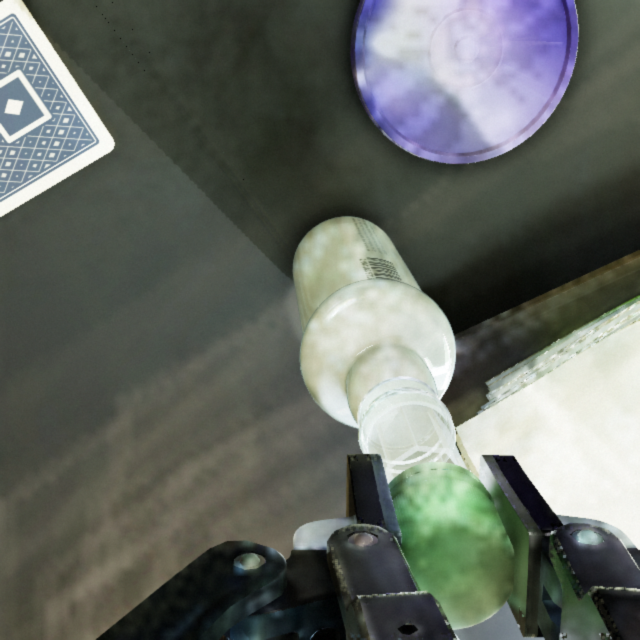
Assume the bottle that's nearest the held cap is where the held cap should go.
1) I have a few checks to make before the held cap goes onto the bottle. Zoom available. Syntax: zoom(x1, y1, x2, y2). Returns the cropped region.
zoom(290, 380, 540, 630)
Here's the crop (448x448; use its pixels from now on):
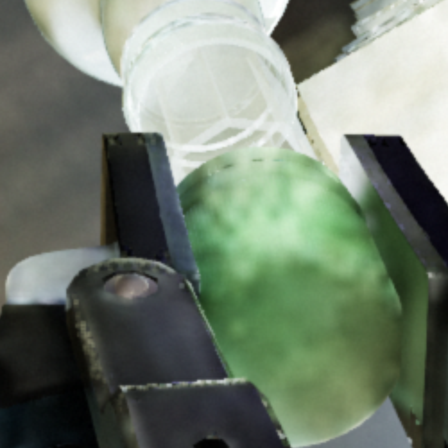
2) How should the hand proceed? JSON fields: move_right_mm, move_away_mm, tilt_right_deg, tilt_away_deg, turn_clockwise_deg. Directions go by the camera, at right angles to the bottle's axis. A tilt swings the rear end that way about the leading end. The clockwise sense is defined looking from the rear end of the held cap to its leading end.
{"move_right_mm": 0.3, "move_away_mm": -0.1, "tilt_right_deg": 2, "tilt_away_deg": 6, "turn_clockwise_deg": 0}
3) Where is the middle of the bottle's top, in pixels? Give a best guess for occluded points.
(240, 184)
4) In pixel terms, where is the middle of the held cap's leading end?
(257, 237)
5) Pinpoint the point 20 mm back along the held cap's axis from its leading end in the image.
(288, 338)
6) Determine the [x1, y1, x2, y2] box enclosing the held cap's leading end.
[155, 145, 359, 325]
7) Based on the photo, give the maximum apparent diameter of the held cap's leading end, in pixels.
207 px
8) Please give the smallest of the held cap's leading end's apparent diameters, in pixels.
178 px
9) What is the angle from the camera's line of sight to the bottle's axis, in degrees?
37°
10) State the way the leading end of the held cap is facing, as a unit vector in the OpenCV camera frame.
[-0.02, -0.30, 0.95]
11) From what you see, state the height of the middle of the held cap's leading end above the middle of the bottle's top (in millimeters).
11 mm
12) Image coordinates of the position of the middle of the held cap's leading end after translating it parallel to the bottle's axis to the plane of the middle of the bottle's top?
(238, 185)
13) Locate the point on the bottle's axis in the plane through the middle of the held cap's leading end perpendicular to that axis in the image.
(259, 236)
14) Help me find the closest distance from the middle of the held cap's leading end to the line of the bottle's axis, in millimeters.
0 mm
